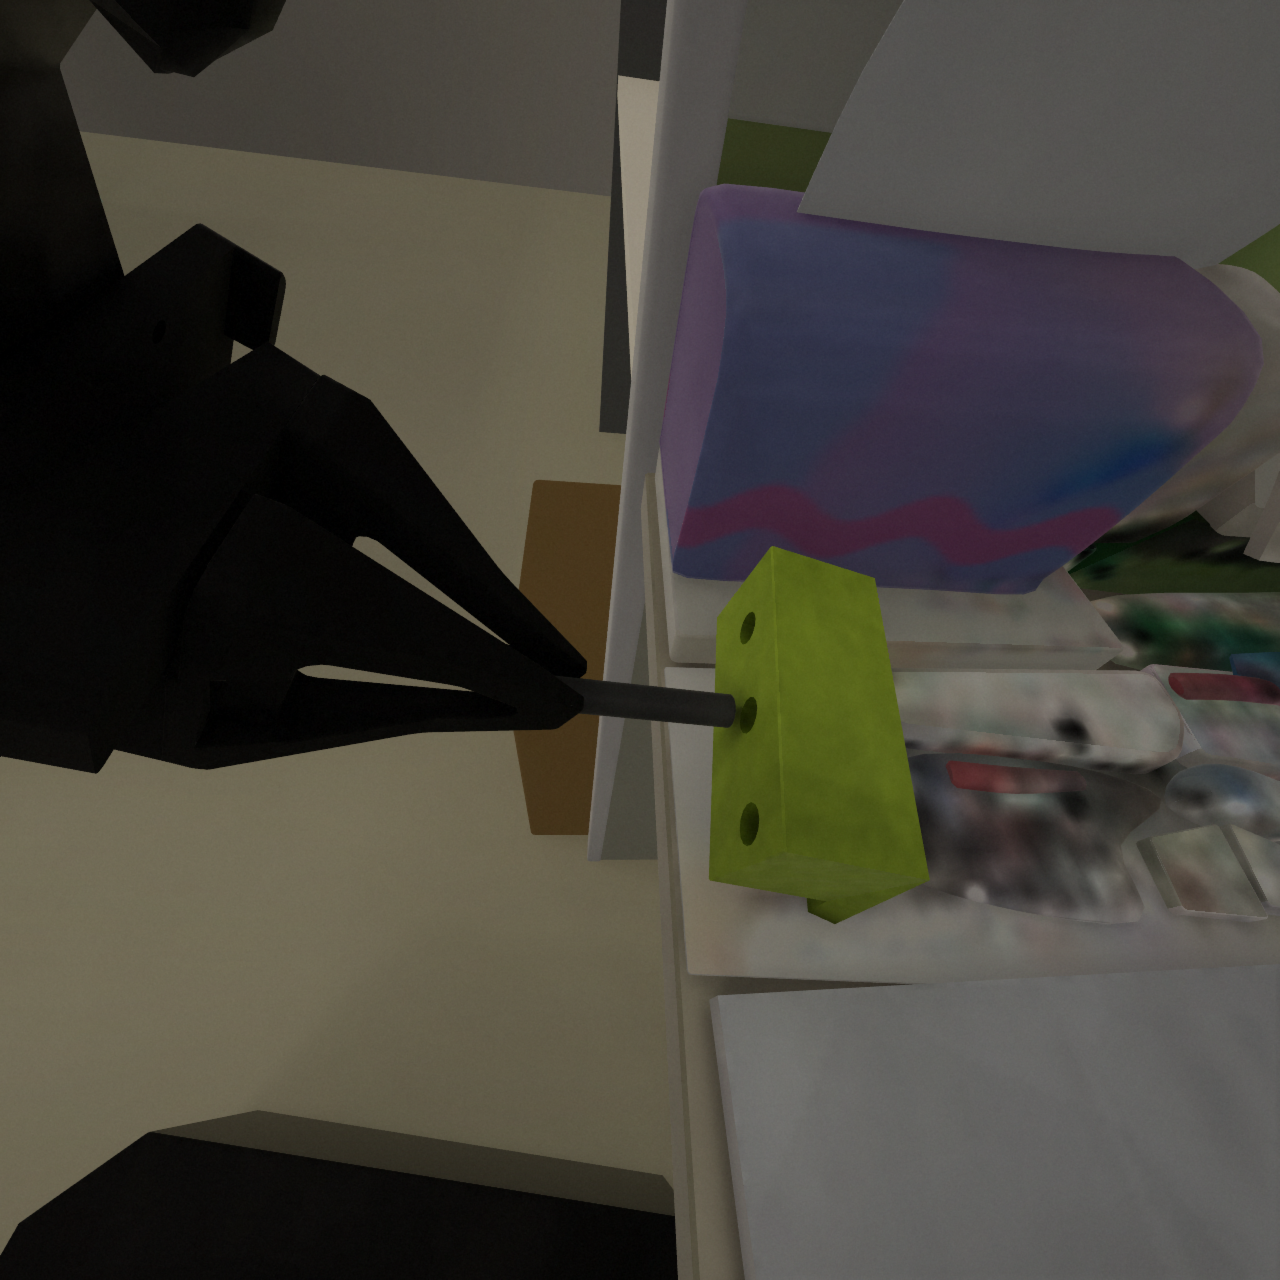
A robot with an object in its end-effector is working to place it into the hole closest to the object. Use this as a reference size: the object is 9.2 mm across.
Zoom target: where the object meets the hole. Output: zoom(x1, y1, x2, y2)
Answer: zoom(600, 600, 790, 790)
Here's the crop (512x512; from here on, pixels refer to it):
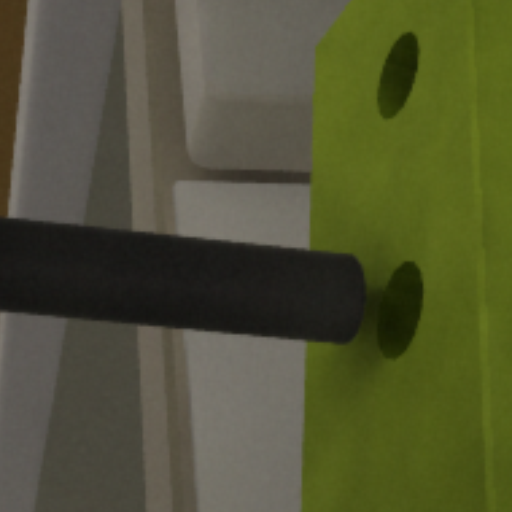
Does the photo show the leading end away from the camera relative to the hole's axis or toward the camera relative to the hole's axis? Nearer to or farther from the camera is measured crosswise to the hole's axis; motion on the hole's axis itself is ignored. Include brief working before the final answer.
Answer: Leading end at (353, 299), hole at (399, 310)
Gap along the axis ≈ 3.1 mm
Pushed straight in, it lands at (381, 306)
Its miss has a component of 18.3 px away from the camera
Scale that way ≈ 4.13 px/mm
Offset = 18.3 / 4.13 = 4.4 mm
Answer: away
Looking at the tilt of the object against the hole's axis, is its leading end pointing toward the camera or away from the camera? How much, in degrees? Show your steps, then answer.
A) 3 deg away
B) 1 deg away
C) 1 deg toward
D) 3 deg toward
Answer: If it were straight, the object would be seen about 68° from end-on
It's seen about 71° from end-on
Its tail end leans 71 - 68 = 3° away from the camera, so its leading end points toward the camera
Answer: D
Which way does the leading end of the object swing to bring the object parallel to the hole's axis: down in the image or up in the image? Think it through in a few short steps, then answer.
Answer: Leading end at (353, 299)
30 mm back along its center line: (57, 269)
If it were straight, that would be at (67, 229)
The difference has a component of 41.6 px down in the image
At about 10.41 px/mm, that's 41.6 / 10.41 = 4.0 mm
Its tail end leans asin(4.0 / 30) = 8° that way, so its leading end points up in the image
Answer: down
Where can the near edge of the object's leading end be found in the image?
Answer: (368, 304)
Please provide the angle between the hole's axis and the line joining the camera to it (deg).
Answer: 66
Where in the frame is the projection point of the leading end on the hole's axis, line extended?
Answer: (370, 303)
